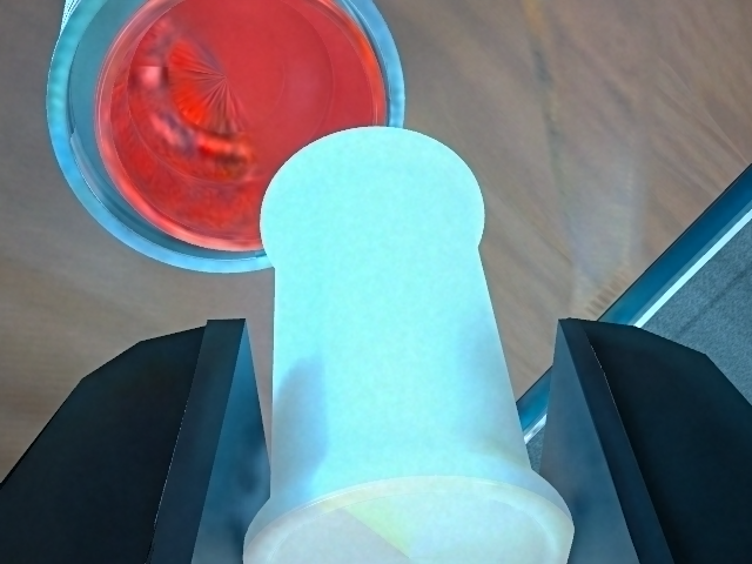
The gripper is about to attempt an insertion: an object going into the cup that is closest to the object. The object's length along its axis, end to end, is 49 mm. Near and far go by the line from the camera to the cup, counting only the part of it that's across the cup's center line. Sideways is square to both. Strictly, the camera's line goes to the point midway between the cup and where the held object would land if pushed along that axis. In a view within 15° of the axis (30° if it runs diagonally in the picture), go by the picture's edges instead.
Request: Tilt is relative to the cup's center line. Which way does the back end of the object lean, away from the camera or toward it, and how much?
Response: Away from the camera, 6 degrees.

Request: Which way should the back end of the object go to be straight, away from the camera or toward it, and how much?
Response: Toward the camera, 6 degrees.

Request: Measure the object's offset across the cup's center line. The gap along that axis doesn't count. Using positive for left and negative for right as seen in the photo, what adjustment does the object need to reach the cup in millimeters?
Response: +9.6 mm

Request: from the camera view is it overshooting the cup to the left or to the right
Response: to the right

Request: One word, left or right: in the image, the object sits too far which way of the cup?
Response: right

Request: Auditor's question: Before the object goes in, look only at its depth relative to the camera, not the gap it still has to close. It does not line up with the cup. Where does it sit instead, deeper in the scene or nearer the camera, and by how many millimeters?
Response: Deeper in the scene, 5.9 mm

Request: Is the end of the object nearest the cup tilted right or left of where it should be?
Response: right

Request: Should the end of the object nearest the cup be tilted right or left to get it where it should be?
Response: left

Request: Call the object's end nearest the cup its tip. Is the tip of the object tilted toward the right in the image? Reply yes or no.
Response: yes
